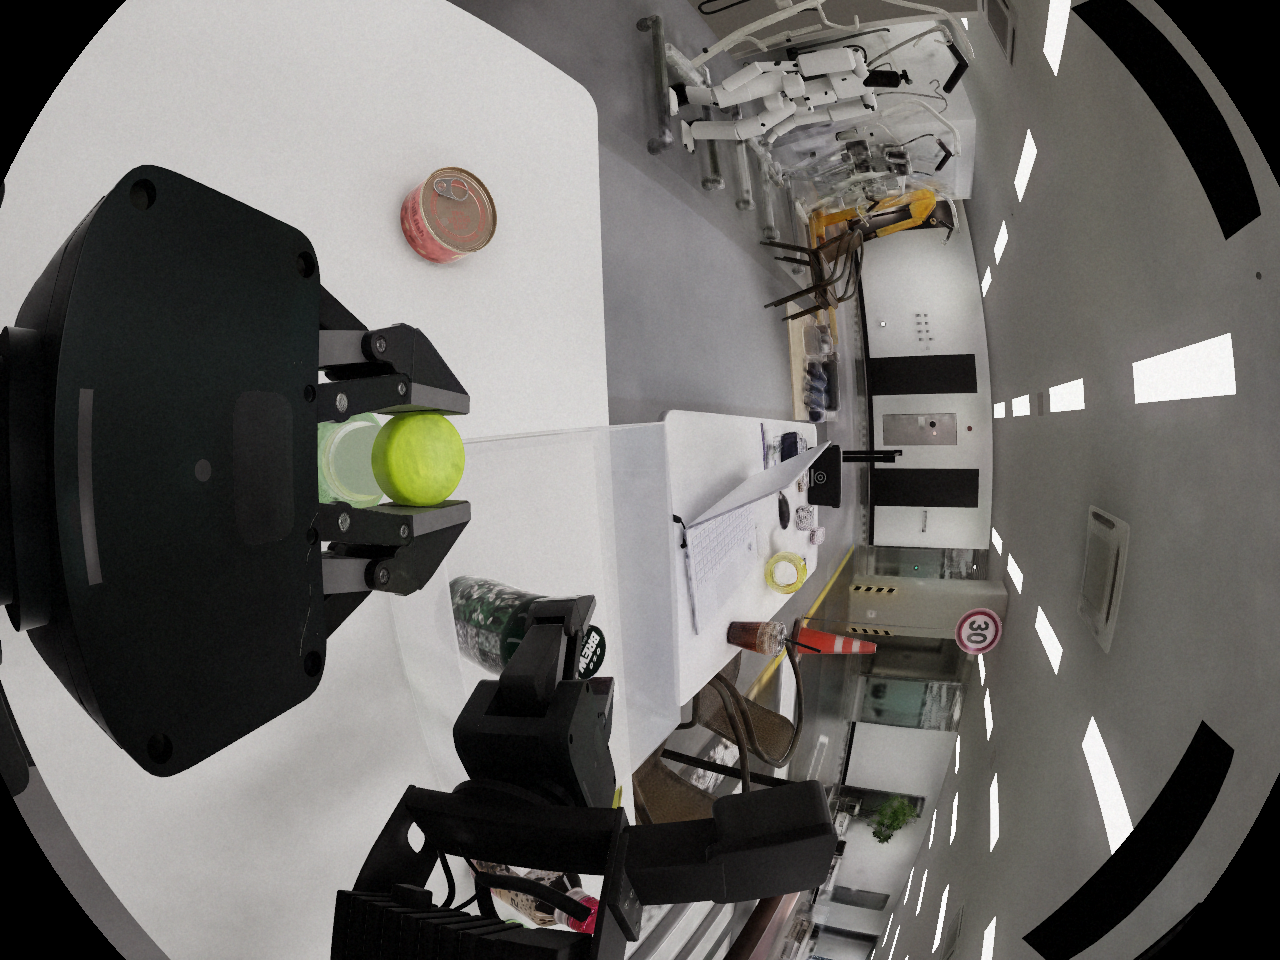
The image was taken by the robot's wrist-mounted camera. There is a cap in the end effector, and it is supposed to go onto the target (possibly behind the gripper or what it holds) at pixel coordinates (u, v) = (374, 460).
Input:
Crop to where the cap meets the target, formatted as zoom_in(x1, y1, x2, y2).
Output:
zoom_in(330, 380, 510, 560)
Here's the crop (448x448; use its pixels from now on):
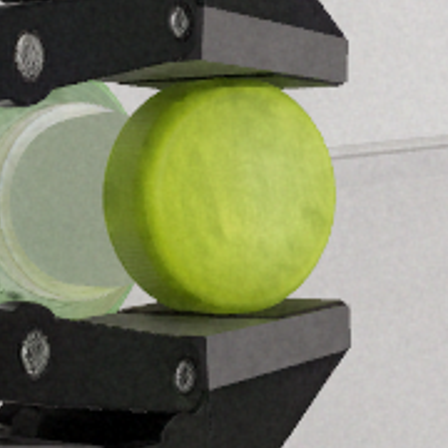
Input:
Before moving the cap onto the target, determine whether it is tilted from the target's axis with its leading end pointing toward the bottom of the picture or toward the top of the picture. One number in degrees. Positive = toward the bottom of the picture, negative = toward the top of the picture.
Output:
0
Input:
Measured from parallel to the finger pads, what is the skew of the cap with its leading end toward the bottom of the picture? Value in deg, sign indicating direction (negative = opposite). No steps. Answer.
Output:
1
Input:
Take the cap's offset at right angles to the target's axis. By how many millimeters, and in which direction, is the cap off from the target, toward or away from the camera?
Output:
1.9 mm away from the camera
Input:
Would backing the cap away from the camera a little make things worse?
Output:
Yes
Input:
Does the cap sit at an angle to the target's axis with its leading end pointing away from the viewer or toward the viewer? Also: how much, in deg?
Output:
2° away
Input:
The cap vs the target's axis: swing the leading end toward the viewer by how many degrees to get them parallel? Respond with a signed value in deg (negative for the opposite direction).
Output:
2
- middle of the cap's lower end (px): (204, 196)
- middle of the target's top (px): (110, 199)
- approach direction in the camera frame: [-0.84, -0.01, 0.54]
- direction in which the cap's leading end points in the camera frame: [-0.82, -0.02, 0.57]
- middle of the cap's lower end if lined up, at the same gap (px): (191, 195)
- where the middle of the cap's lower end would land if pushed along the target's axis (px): (122, 201)
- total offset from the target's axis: 0.20 cm
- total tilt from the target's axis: 2°
